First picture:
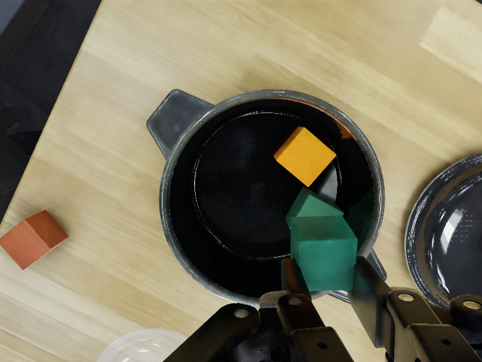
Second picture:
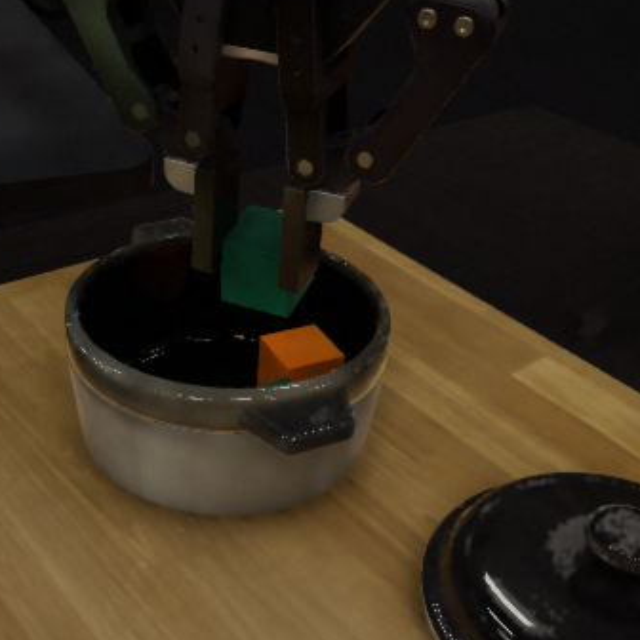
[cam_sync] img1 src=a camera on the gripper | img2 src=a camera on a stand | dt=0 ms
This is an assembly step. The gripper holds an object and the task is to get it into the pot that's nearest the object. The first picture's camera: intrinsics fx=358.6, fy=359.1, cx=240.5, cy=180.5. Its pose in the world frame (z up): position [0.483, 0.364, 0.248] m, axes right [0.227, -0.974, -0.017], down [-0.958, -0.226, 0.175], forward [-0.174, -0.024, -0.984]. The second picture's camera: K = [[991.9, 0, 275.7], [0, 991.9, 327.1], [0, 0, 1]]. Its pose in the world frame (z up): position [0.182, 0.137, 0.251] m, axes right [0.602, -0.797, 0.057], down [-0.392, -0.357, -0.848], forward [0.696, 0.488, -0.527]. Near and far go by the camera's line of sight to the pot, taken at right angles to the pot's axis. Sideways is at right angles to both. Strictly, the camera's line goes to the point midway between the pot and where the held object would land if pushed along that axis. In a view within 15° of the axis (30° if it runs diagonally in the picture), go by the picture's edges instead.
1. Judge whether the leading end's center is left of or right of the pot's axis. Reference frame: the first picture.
Right

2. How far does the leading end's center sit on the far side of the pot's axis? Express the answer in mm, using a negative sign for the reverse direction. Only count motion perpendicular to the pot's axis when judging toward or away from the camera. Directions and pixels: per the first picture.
20.3

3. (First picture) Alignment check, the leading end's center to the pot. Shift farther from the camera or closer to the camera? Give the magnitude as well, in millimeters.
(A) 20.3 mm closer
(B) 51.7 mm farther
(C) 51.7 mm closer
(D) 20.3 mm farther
A

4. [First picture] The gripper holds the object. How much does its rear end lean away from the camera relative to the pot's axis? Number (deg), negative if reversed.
8

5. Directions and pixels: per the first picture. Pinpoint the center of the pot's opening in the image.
(272,205)

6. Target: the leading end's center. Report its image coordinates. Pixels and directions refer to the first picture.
(315,239)

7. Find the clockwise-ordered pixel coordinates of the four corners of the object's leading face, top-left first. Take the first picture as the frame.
(290,216), (342,215), (339,260), (290,262)

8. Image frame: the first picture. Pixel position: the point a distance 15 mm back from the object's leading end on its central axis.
(321,254)

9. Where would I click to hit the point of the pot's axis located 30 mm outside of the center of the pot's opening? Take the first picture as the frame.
(276,221)

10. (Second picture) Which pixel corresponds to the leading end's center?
(268,289)

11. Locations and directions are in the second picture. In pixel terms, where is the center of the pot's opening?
(229,300)

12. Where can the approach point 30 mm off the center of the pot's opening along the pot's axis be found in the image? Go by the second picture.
(232,230)

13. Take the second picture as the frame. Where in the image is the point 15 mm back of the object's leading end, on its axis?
(268,255)

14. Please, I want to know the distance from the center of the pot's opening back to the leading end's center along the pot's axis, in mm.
17.3

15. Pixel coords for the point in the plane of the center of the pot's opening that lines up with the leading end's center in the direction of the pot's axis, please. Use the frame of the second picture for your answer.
(265,330)

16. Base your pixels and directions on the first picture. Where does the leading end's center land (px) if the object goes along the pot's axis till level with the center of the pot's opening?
(309,228)
